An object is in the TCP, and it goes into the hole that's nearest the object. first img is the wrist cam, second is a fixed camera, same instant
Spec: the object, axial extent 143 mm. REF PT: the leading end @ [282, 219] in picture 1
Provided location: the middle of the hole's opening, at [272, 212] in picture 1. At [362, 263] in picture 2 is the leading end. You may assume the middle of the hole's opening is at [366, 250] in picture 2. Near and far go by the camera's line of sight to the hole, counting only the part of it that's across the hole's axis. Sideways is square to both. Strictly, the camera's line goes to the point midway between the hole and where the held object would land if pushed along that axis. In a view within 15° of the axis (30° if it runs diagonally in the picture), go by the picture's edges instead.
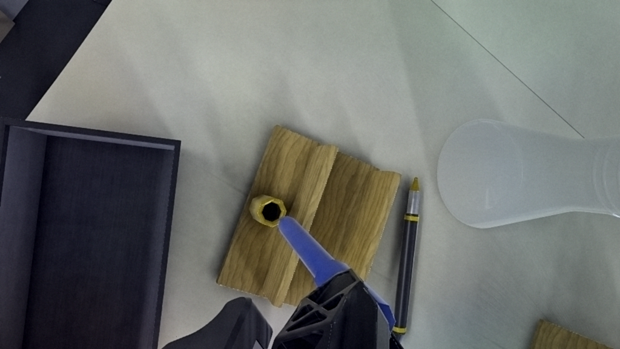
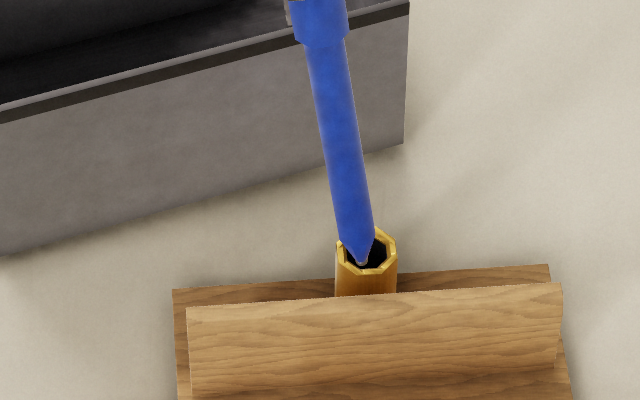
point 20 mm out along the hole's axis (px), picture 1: [280, 215]
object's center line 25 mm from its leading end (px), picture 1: [290, 229]
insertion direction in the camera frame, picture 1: [-0.32, -0.02, 0.95]
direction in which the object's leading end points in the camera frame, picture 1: [-0.26, -0.12, 0.96]
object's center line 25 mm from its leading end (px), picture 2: [352, 209]
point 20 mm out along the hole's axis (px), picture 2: [368, 207]
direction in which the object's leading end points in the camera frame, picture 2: [0.12, 0.61, 0.78]
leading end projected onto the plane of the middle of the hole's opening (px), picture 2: [362, 269]
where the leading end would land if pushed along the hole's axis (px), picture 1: [280, 218]
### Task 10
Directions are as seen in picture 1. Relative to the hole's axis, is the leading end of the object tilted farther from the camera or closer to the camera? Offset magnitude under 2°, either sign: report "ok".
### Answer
ok
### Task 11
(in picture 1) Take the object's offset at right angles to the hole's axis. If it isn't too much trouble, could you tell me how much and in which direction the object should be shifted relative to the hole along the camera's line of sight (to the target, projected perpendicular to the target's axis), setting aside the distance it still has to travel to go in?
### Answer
7 mm toward the camera
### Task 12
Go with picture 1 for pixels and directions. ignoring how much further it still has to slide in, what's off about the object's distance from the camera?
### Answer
it's too far
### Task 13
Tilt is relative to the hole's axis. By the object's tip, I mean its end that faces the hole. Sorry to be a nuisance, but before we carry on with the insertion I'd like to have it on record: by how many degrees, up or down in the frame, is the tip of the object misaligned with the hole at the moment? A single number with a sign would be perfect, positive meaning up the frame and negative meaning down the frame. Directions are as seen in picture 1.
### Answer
+7°
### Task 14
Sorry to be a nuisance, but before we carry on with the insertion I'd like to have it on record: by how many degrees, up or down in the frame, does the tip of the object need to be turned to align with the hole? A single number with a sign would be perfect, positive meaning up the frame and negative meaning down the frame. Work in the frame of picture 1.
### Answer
-7°
